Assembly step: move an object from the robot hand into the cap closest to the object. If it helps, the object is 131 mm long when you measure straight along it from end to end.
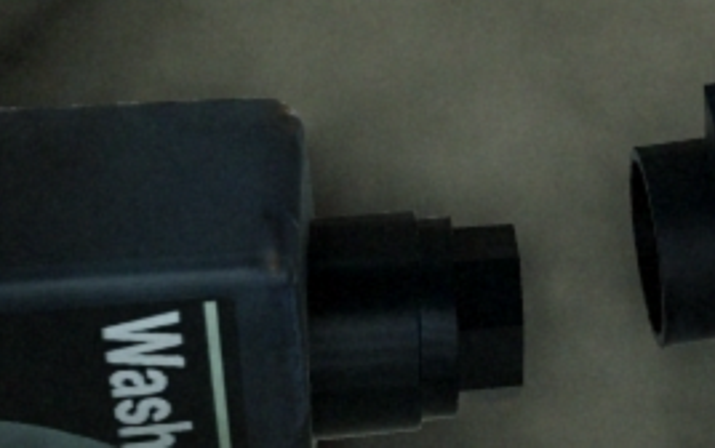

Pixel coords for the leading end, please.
(515, 310)
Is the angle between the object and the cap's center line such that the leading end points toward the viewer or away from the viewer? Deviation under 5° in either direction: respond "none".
none
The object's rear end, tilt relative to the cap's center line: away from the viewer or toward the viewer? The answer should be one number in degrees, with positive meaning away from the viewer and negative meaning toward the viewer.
-3
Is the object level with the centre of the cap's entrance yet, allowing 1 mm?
No
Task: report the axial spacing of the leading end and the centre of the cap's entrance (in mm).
20.7 mm
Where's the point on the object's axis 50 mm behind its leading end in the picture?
(155, 340)
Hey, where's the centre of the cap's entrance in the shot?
(646, 246)
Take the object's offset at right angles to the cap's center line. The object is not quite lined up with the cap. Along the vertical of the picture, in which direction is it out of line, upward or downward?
Downward
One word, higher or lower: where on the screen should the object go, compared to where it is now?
higher
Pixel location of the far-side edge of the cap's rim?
(636, 249)
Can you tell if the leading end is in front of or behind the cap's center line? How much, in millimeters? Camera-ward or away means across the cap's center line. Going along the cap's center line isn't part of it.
Hard to tell from this view: probably between 10.0 mm in front and 5.0 mm behind. I'd look again from closer, or from another side.
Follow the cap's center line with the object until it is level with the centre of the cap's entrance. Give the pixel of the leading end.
(653, 287)
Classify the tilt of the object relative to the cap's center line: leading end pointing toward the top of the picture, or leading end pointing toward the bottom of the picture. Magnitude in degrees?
Down, 4°
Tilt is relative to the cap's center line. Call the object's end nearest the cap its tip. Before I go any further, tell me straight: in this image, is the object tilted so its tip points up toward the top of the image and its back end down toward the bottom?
No
